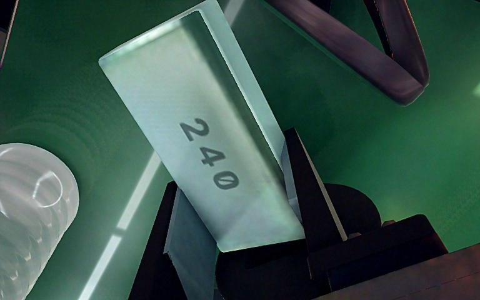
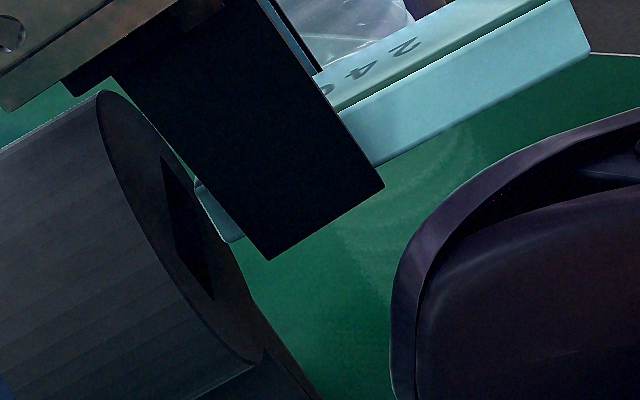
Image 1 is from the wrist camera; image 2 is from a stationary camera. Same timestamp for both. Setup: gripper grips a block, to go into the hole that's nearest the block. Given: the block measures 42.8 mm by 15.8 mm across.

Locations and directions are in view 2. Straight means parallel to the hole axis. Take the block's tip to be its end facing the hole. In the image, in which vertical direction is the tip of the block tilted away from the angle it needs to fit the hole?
Up

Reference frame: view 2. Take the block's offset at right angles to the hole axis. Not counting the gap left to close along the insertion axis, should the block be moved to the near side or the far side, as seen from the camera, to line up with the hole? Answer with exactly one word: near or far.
near

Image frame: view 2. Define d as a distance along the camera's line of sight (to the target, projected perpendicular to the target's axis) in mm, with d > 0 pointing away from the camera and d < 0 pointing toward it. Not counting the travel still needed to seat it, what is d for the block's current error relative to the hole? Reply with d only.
4.6

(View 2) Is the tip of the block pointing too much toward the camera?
Yes

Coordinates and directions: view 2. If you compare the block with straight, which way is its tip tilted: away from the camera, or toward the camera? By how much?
Toward the camera, 2 degrees

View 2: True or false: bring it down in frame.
True
